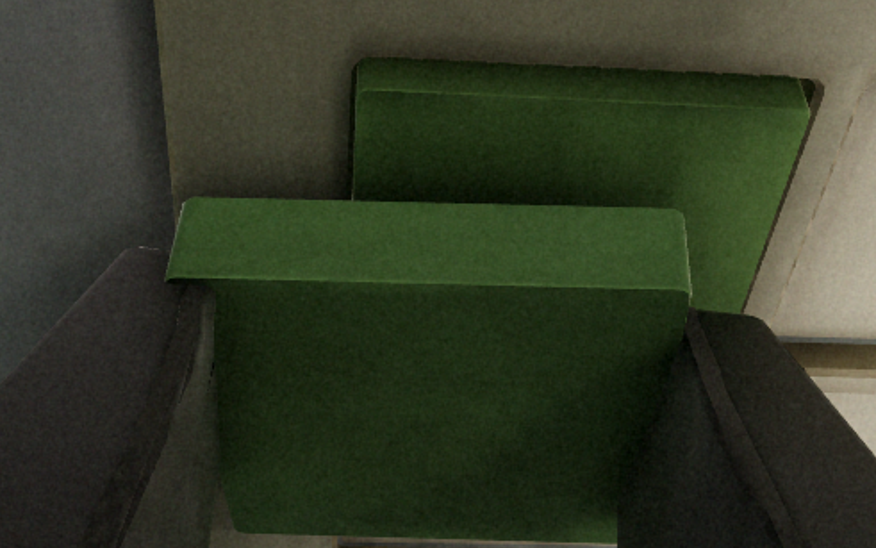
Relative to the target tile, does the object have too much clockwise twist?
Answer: No.

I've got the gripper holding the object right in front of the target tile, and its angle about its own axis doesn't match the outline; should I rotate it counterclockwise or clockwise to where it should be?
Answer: Rotate it 5.3° clockwise.

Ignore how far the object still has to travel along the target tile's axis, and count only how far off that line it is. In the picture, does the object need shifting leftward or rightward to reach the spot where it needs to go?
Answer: It needs shifting rightward.

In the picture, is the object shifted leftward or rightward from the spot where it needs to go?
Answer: It's shifted leftward.

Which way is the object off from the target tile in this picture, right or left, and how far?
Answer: Left, 7 mm

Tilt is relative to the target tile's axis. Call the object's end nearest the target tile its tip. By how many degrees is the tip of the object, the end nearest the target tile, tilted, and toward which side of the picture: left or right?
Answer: 4.2° to the right

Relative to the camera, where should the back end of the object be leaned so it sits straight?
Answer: Toward the camera

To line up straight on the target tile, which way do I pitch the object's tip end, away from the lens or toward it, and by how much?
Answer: Away from the lens, 3.1°

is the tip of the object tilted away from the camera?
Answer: no
